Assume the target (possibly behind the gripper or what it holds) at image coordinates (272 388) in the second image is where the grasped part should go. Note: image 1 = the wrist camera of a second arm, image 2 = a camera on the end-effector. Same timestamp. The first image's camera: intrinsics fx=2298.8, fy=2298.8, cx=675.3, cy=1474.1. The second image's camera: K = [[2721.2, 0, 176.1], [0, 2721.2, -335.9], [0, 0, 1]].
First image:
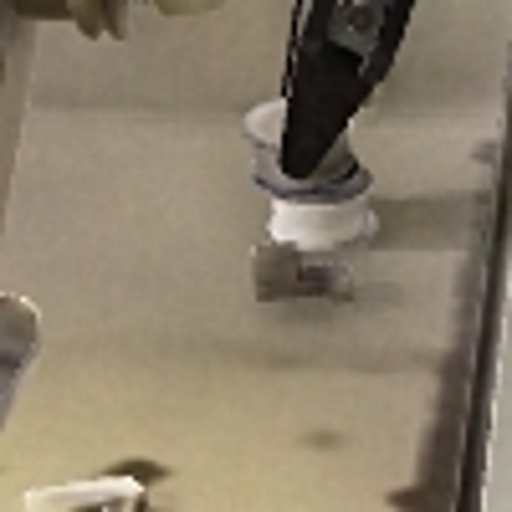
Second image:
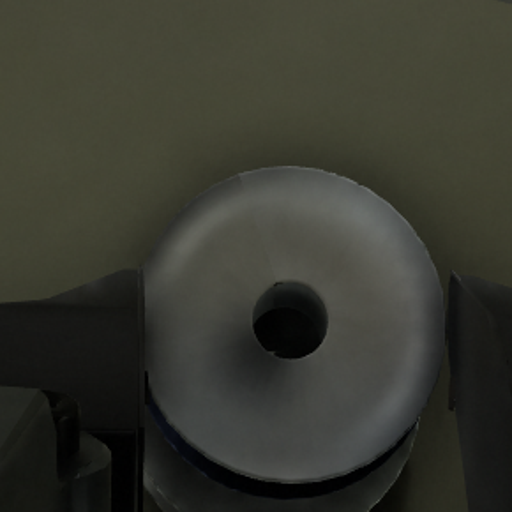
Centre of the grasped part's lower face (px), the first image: [303, 169]
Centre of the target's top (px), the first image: [318, 180]
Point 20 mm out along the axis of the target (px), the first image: [309, 88]
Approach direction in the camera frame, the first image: [-0.02, 0.60, 0.80]
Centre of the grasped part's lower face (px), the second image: [284, 345]
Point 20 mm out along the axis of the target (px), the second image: [289, 352]
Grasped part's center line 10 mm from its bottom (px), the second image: [290, 321]
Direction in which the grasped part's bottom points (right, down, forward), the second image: [-0.01, 0.42, 0.91]
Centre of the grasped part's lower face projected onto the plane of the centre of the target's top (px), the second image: [282, 348]
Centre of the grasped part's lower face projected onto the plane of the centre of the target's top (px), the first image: [304, 178]

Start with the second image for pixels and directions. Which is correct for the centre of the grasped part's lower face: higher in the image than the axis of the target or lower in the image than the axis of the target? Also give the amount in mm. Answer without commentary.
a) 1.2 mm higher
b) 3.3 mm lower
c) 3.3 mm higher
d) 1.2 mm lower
c

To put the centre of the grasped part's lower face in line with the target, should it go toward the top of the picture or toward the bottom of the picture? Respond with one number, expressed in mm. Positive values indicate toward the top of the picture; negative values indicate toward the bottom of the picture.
-3.3

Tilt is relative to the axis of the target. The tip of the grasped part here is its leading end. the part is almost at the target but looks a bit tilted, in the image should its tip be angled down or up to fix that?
its tip should be angled up.

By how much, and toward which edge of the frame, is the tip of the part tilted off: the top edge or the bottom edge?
2° toward the bottom edge
